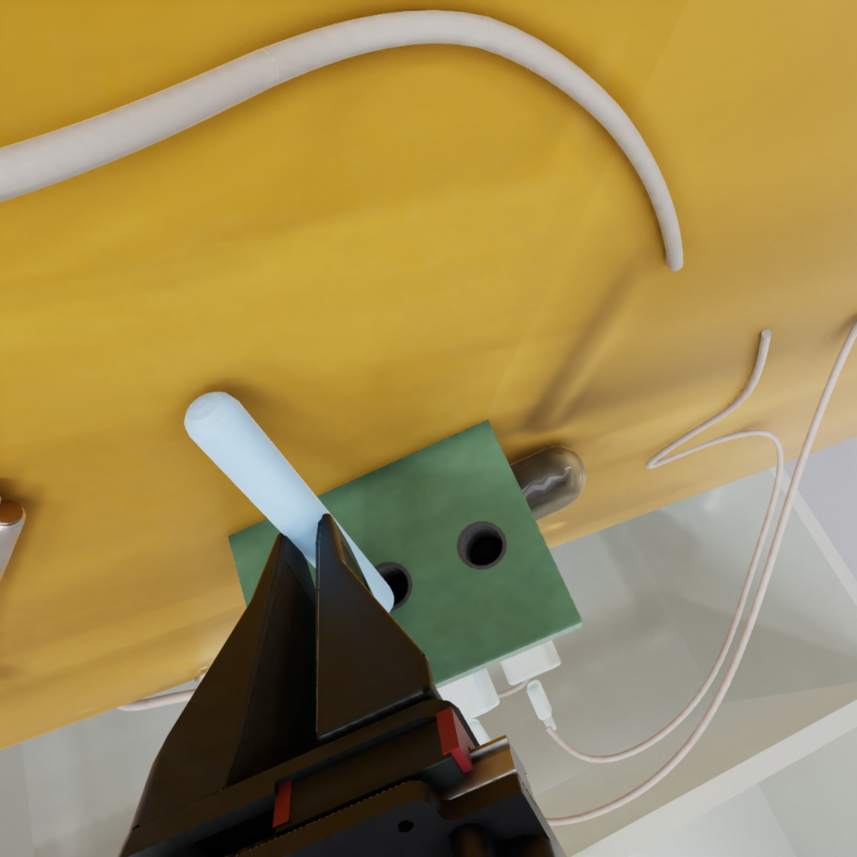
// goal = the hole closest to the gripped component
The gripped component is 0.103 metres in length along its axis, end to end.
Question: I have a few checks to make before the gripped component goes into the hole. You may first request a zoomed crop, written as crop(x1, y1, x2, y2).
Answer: crop(310, 550, 460, 700)
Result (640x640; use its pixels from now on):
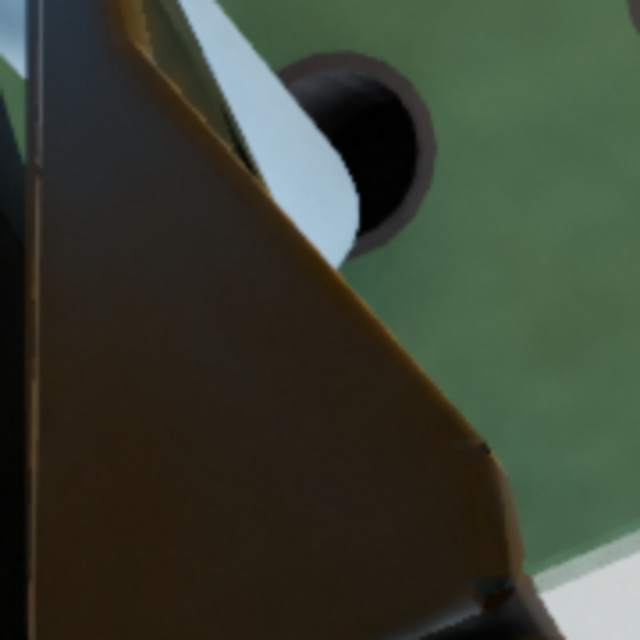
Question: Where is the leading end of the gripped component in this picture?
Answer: [291, 233]
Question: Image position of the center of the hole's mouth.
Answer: [333, 155]
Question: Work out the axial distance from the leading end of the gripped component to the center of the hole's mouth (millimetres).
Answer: 5.4 mm
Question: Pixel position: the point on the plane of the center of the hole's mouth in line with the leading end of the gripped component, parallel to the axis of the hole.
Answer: [310, 238]
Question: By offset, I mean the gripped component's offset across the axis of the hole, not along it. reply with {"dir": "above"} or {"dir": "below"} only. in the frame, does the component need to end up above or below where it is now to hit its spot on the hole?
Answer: {"dir": "above"}
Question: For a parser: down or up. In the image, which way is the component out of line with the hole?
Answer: down
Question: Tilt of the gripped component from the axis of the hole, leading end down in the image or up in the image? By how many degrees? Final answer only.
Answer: Down, 17 deg
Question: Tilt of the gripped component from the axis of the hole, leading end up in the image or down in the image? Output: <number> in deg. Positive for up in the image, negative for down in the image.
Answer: -17
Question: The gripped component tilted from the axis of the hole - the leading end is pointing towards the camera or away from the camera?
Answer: Towards
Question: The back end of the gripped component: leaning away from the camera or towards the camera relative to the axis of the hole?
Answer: Away
